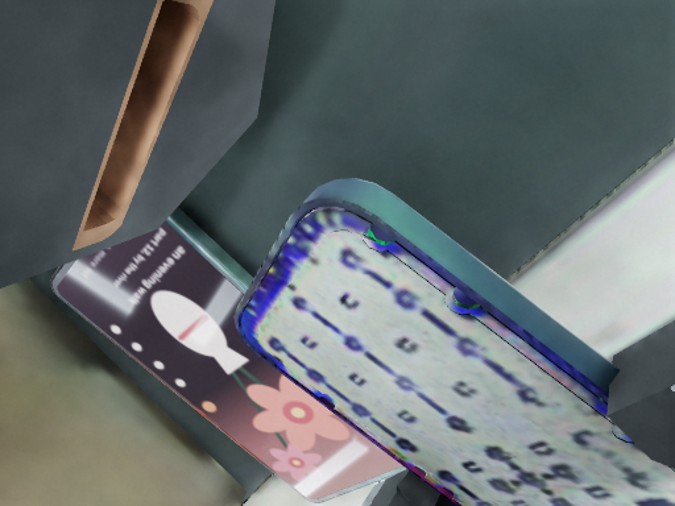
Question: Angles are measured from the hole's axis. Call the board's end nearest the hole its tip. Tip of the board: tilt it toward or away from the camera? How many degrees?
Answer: Away, 5°
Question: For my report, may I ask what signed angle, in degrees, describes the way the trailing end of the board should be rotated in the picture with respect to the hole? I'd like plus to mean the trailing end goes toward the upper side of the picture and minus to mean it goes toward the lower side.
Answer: -6°
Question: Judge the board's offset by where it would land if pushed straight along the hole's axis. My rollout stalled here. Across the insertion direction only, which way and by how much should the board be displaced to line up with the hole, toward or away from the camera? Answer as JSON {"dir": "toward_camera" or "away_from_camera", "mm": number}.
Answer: {"dir": "away_from_camera", "mm": 2}
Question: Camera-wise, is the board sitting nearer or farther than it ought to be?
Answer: nearer
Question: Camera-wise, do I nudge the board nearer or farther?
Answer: farther
